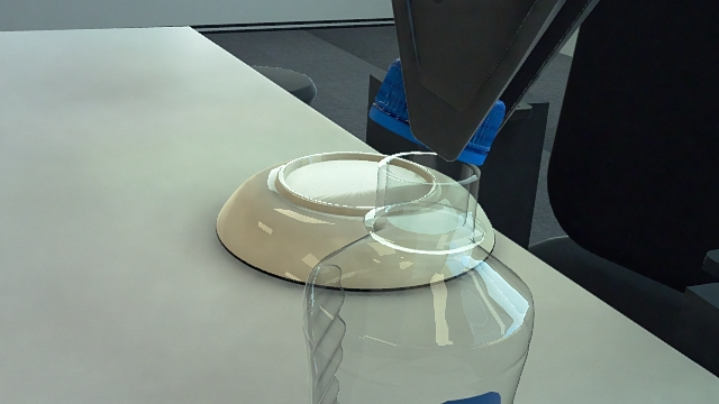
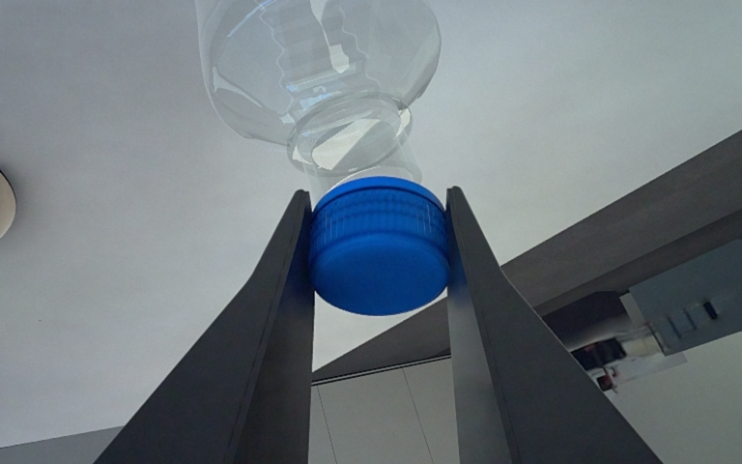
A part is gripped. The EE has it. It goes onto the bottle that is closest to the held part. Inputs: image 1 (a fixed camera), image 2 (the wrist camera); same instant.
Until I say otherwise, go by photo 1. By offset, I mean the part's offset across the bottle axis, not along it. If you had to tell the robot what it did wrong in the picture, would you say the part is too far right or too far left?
I'd say it's too far left.
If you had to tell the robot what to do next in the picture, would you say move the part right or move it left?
I'd say move it right.
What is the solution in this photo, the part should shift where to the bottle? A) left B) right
B
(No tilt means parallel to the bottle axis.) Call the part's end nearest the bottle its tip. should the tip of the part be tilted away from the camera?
yes
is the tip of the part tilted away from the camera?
no
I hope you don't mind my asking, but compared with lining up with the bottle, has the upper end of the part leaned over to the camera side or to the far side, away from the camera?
Far side
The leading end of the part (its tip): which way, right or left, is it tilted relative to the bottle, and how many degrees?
Left, 19°
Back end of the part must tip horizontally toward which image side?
Left
